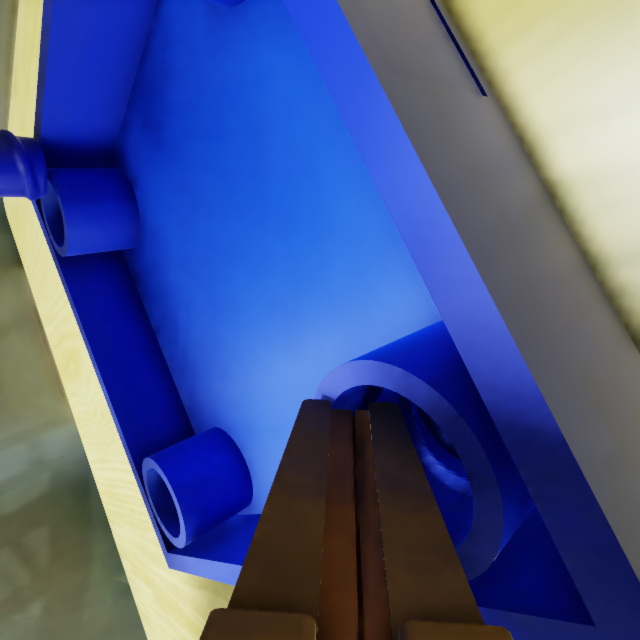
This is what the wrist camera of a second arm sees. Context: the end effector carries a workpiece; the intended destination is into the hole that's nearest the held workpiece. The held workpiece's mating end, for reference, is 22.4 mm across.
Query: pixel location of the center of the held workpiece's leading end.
x=39, y=168

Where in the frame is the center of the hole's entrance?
x=52, y=213

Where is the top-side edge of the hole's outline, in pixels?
x=45, y=178

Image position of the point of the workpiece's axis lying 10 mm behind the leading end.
x=5, y=166

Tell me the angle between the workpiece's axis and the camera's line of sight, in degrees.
78 degrees

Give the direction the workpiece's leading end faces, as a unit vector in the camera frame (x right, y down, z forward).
[0.72, -0.17, 0.68]

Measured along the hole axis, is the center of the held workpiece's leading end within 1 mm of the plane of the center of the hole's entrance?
Yes

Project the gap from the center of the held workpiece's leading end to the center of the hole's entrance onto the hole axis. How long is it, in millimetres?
0.8 mm

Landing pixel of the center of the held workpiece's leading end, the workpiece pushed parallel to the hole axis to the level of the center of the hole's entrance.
x=42, y=168

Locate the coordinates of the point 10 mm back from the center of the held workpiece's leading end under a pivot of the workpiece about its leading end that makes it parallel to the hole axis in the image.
x=5, y=168

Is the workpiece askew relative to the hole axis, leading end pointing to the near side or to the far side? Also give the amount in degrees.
0 degrees

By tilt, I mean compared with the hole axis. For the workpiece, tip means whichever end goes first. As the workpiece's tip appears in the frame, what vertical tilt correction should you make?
Tip tilted up

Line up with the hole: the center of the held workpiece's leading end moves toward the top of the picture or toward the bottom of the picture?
Down

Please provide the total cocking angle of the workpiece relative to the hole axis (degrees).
4 degrees
